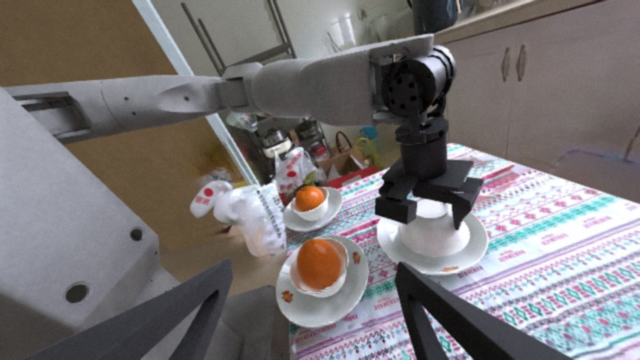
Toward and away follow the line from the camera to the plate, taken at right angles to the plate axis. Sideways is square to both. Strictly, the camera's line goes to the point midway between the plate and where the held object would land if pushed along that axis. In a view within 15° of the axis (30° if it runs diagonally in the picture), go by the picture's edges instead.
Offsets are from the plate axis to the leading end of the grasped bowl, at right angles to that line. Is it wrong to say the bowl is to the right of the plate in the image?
No
